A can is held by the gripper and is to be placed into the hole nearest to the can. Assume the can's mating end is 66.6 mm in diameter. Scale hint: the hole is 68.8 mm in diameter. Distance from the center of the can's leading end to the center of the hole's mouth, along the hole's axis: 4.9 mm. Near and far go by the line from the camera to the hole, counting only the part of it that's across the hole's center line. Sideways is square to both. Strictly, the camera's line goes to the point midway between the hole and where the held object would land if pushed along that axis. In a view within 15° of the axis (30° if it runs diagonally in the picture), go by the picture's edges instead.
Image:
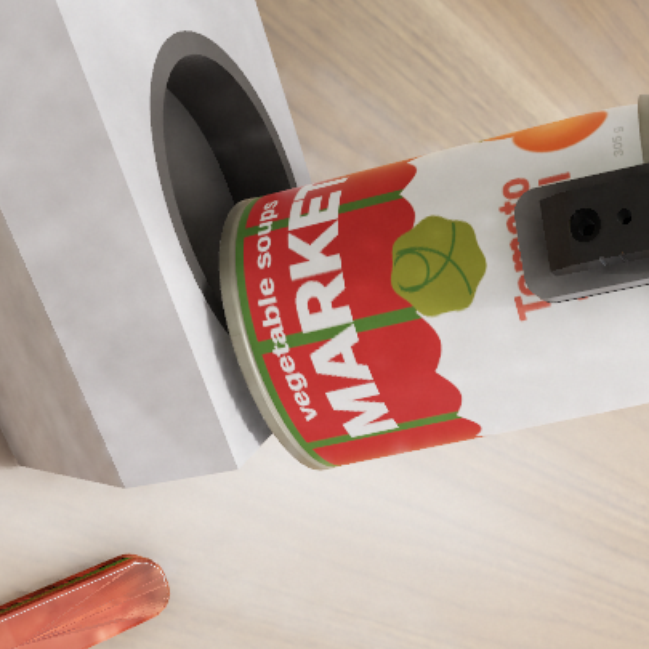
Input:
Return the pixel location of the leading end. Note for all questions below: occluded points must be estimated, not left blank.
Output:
(289, 338)
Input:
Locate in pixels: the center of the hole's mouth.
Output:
(243, 208)
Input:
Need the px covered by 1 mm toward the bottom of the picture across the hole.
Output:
4.4
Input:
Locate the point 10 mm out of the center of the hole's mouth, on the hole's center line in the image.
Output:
(281, 200)
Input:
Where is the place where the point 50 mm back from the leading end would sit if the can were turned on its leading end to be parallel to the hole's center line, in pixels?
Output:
(480, 302)
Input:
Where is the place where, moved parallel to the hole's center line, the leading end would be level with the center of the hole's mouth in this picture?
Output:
(271, 342)
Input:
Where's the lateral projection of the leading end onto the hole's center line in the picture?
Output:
(262, 204)
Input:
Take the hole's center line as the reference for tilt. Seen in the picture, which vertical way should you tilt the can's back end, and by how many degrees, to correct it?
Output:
Down, 2°
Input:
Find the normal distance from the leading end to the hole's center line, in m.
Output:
0.0324 m
